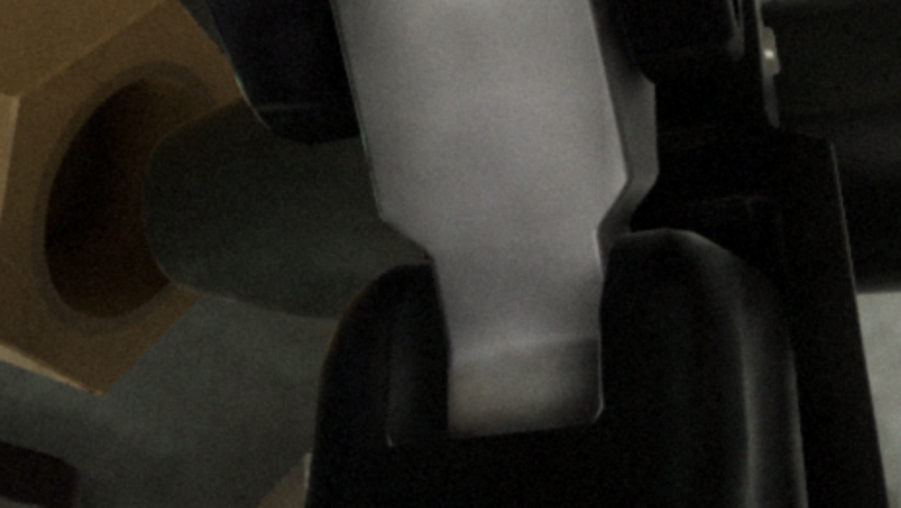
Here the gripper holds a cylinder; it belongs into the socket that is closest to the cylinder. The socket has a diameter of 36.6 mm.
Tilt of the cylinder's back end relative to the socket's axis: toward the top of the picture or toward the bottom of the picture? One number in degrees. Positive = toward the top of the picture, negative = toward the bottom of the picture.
20
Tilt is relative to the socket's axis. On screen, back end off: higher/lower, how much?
Higher, 20°
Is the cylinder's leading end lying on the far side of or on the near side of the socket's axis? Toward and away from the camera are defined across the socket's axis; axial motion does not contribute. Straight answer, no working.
Far side
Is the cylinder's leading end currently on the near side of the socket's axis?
No
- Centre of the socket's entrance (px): (137, 198)
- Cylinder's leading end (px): (187, 209)
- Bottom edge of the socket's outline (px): (94, 319)
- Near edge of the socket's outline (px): (56, 173)
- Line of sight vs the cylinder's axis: 56 degrees
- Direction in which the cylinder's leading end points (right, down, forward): [-0.96, 0.10, 0.27]
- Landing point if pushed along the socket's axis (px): (156, 199)
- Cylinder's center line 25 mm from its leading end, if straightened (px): (332, 253)
